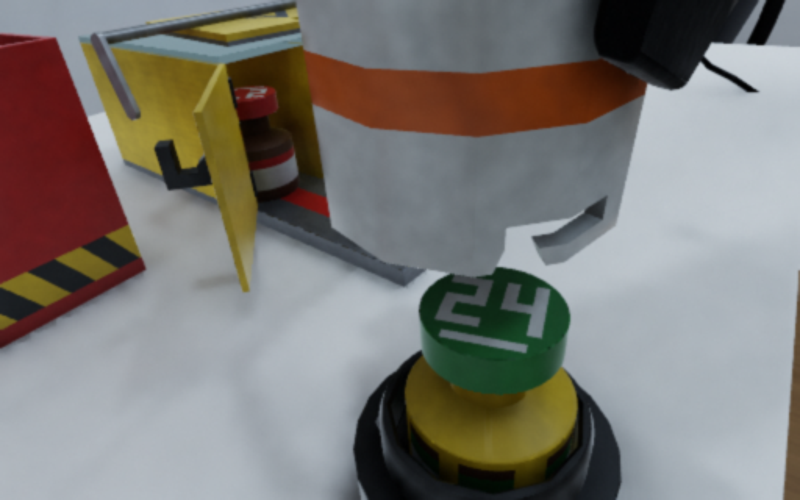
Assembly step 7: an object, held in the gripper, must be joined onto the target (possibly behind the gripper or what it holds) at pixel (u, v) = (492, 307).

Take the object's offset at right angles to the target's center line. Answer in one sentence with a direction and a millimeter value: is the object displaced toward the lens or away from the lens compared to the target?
It is displaced 13.5 mm away from the lens.
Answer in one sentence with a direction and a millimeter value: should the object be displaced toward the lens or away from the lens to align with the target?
It should be displaced 13.5 mm toward the lens.
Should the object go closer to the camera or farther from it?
Closer
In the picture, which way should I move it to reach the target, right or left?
right
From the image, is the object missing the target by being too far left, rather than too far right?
Yes
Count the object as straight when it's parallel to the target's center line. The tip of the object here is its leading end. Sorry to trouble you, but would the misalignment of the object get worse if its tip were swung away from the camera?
Yes
